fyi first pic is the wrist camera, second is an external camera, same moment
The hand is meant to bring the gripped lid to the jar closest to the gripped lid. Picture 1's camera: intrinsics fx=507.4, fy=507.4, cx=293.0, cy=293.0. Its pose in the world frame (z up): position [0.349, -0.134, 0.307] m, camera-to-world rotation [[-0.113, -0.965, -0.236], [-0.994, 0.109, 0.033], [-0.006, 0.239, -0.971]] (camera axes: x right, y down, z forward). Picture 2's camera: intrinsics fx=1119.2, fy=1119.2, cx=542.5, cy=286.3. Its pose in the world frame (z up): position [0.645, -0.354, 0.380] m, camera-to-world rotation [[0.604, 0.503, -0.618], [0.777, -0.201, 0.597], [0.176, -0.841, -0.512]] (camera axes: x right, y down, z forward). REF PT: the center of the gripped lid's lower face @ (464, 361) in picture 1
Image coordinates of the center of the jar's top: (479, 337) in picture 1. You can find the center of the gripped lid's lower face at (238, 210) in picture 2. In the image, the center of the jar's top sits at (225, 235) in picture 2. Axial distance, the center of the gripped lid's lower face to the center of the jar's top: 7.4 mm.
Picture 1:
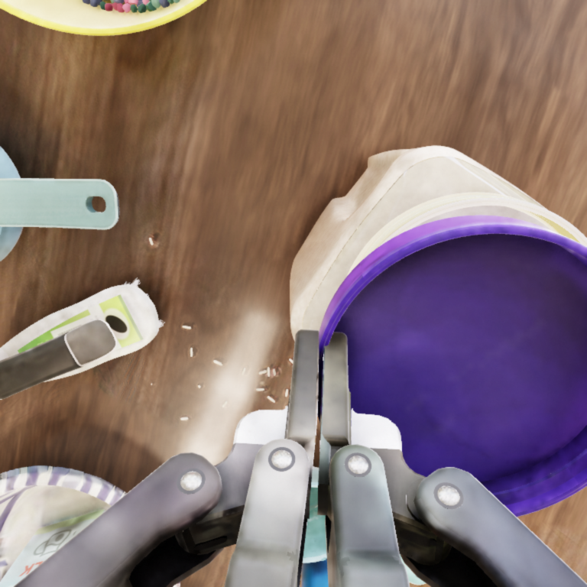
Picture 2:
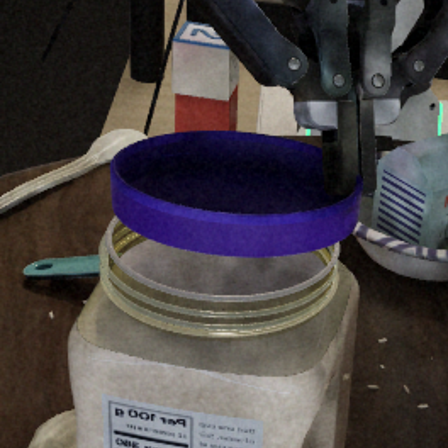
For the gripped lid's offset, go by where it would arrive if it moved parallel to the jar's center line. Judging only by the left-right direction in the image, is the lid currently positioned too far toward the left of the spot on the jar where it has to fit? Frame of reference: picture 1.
Yes

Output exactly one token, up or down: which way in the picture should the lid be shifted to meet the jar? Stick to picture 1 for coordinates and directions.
up

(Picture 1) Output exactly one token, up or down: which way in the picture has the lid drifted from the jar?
down

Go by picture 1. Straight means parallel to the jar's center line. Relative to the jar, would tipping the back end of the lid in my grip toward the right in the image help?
Yes

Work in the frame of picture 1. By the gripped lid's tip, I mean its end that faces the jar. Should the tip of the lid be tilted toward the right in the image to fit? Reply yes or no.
no

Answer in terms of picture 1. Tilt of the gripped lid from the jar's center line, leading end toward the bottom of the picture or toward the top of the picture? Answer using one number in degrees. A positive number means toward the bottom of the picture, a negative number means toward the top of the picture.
-6
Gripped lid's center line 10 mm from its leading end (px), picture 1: (474, 378)
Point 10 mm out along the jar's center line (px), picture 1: (491, 347)
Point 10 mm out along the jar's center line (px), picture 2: (226, 213)
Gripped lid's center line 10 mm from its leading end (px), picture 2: (239, 186)
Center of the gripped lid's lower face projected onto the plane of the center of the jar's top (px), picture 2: (237, 226)
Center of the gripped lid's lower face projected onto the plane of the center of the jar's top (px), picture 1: (457, 353)

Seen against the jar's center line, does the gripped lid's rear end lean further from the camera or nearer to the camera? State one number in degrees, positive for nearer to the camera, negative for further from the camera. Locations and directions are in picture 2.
-7

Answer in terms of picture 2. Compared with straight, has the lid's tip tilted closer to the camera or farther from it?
Closer to the camera.

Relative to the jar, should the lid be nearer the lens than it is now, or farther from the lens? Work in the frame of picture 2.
Nearer
